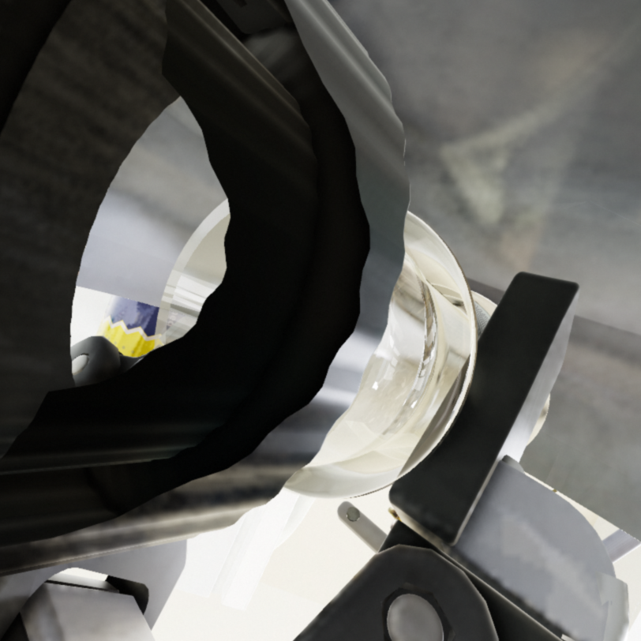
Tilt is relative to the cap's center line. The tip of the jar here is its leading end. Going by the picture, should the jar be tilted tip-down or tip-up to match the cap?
tip-down
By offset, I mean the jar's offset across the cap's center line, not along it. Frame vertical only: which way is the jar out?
Toward the bottom
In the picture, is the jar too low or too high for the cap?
It's too low in the picture.
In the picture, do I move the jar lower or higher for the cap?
Move it higher in the picture.
